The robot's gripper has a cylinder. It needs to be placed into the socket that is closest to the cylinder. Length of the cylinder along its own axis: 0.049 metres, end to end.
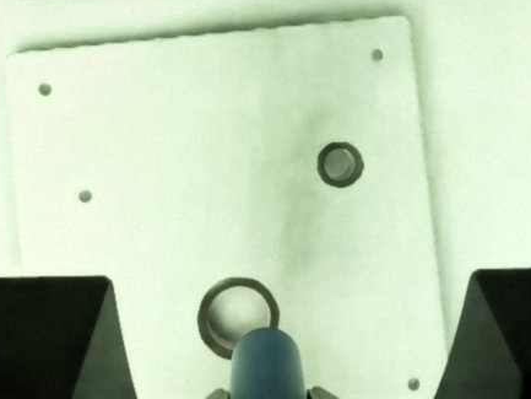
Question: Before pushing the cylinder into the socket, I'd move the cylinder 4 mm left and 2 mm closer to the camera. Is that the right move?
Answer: Not yet. Swing the cylinder's rear end 4 deg right, pivoting on its leading end. Then make that move, and guide it straight in.

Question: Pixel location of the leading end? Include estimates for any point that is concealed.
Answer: (266, 361)

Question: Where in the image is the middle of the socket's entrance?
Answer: (238, 319)

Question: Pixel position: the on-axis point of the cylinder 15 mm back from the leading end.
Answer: (267, 388)

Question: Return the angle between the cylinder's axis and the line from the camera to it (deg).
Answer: 20 deg

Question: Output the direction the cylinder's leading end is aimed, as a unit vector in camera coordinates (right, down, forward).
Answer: [-0.03, 0.04, 1.00]

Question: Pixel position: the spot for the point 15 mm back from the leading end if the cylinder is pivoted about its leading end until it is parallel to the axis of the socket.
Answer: (272, 386)

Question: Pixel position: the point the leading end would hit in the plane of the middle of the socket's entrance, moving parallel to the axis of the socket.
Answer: (257, 324)
